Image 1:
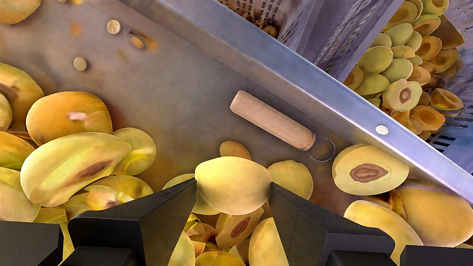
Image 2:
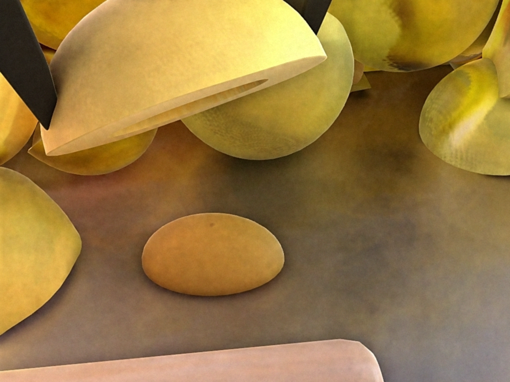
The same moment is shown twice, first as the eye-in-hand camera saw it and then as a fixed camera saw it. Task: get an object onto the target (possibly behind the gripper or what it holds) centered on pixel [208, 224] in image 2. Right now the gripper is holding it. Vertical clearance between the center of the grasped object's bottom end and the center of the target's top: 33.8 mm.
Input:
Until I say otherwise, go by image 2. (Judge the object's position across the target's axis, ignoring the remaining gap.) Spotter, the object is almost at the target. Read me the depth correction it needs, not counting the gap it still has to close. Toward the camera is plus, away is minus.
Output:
+3.2 mm

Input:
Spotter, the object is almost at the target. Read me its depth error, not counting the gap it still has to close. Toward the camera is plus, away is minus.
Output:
-3.2 mm

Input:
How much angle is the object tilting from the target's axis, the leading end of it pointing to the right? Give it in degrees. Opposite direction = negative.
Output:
+11

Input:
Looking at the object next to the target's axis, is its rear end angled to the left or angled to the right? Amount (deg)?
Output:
Left, 11 deg

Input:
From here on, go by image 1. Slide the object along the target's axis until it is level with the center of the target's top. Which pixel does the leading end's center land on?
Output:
(234, 161)

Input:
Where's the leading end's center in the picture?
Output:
(234, 177)

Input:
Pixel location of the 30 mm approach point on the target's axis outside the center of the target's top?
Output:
(235, 172)

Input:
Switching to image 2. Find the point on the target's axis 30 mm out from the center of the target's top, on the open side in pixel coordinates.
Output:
(193, 130)

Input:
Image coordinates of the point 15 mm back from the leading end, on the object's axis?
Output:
(167, 50)

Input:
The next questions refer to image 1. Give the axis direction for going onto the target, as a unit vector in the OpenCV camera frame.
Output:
[-0.01, -0.23, 0.97]

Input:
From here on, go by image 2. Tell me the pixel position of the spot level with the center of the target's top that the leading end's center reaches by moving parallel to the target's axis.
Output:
(205, 217)

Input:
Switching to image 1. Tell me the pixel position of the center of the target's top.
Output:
(235, 159)

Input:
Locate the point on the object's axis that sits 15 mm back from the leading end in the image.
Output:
(234, 194)

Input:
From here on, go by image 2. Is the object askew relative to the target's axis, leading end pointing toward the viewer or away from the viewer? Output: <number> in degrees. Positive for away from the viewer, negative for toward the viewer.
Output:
-31

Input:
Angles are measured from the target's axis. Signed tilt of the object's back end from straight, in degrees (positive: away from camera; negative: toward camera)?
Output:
+31°

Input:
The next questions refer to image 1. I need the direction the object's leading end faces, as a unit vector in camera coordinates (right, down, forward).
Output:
[0.01, -0.72, 0.69]

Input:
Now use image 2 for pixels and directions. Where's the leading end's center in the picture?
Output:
(188, 110)
